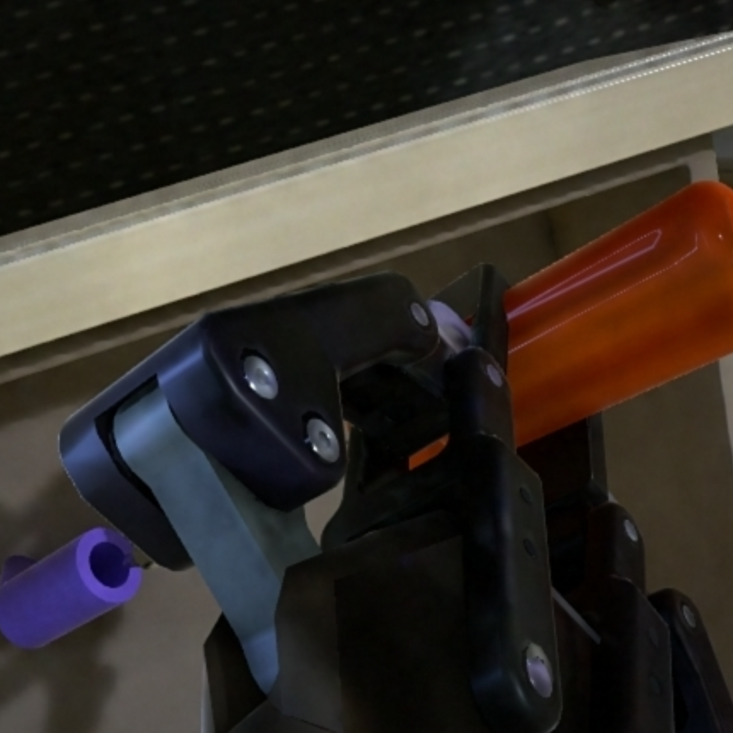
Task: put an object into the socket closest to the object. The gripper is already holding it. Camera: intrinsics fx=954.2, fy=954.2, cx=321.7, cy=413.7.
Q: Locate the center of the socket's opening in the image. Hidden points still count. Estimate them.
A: (109, 564)

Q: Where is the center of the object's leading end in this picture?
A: (123, 565)

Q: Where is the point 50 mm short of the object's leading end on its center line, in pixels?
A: (233, 510)

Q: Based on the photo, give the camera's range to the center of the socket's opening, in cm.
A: 30.0 cm

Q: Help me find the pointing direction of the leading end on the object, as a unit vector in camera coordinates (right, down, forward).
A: [-0.70, 0.38, 0.61]

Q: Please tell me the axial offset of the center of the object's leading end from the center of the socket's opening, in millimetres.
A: 10 mm

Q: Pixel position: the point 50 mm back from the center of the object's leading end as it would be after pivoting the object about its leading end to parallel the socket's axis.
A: (239, 499)

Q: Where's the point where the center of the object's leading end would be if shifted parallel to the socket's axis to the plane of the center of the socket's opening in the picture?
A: (103, 577)

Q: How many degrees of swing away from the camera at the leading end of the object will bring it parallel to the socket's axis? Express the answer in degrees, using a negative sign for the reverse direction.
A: -5

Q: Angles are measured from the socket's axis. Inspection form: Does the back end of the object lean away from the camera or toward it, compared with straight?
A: The back end leans 5° toward the camera.

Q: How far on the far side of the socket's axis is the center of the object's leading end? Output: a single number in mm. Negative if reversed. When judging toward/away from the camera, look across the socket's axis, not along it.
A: -5

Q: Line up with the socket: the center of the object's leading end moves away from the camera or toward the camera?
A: away

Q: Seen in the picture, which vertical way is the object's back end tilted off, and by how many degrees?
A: Down, 2°

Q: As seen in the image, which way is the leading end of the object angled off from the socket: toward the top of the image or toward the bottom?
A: top
